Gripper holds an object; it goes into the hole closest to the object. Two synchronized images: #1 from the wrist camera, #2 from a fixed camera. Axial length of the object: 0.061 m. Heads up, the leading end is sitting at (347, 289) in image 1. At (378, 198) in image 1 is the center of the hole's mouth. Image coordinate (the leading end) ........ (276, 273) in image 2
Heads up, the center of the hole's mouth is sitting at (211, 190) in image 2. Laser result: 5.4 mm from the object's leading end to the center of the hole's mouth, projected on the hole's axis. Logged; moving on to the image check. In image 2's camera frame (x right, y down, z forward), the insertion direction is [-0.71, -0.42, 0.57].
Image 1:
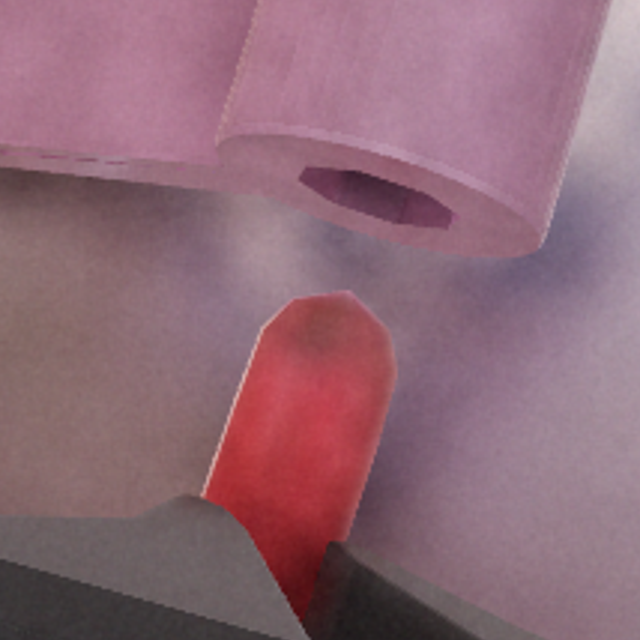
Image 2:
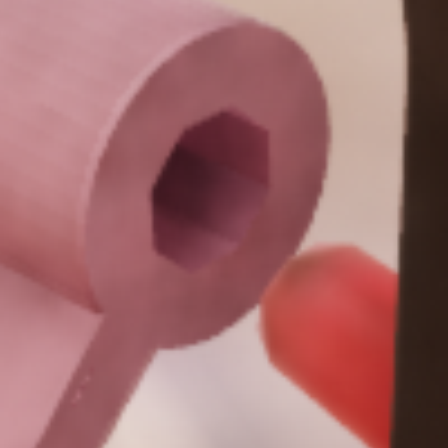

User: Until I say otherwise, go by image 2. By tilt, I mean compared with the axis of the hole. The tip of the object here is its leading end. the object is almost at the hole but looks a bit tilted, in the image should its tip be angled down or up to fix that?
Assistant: its tip should be angled down.
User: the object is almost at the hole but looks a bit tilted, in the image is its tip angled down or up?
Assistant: its tip is angled up.
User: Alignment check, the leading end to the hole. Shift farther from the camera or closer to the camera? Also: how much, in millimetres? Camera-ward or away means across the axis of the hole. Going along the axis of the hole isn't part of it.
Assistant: 2.7 mm closer
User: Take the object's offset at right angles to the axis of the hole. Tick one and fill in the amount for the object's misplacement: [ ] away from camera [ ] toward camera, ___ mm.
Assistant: Away from camera, 2.7 mm
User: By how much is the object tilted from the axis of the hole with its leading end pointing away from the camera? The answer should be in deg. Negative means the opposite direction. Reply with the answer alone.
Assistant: -10
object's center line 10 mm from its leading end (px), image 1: (301, 436)
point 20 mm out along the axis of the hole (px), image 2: (446, 301)
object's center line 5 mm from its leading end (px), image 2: (332, 317)
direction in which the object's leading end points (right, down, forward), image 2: [-0.70, -0.60, 0.39]
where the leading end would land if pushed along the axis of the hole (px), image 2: (216, 244)
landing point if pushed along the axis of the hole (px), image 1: (370, 211)
